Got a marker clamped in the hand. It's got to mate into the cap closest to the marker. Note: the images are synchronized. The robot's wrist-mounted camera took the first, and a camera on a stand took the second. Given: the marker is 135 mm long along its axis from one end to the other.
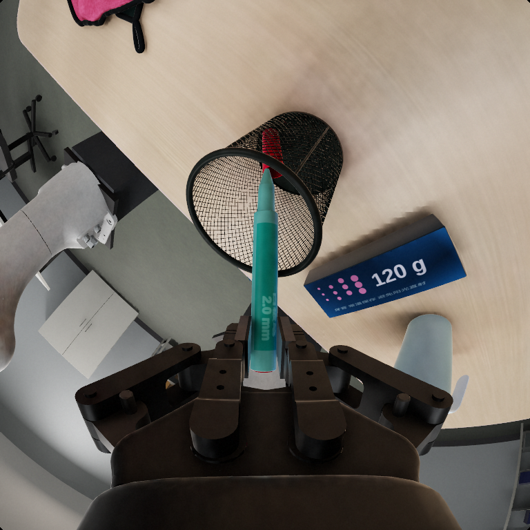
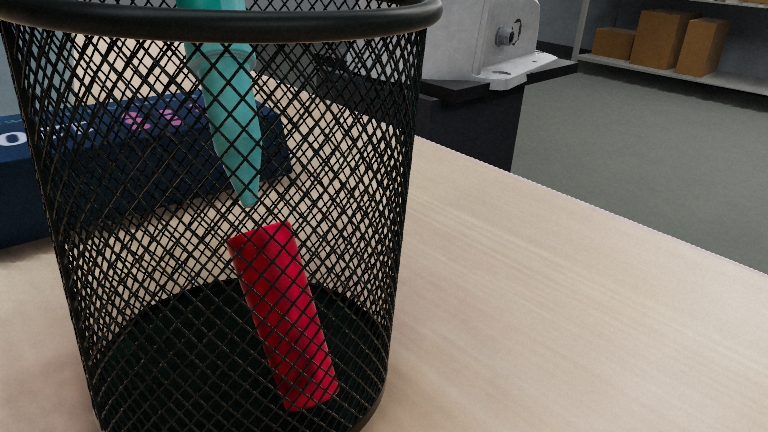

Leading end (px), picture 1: (266, 169)
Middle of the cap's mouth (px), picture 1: (273, 172)
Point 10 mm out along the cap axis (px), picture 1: (274, 182)
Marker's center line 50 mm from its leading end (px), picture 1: (265, 235)
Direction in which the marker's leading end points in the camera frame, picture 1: [0.02, -0.98, 0.19]
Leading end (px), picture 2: (250, 206)
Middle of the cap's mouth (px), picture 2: (257, 231)
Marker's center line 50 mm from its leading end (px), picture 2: (212, 11)
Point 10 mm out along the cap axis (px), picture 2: (245, 193)
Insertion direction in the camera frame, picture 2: [0.32, 0.95, -0.05]
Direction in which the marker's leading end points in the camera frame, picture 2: [0.23, 0.96, -0.16]
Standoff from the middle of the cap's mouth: 0.5 cm
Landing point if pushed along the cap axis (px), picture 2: (257, 226)
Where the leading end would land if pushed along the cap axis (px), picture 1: (266, 164)

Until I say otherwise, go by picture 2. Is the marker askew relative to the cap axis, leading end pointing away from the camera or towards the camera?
Towards

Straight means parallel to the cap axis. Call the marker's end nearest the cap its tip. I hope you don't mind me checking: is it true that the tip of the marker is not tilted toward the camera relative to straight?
No

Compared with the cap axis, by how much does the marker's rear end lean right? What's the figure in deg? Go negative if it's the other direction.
7

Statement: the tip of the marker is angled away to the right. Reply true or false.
false

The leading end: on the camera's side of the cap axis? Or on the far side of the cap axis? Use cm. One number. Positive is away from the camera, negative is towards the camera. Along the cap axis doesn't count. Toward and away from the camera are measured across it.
-1.1

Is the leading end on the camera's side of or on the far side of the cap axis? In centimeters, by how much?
Camera's side, 1.1 cm
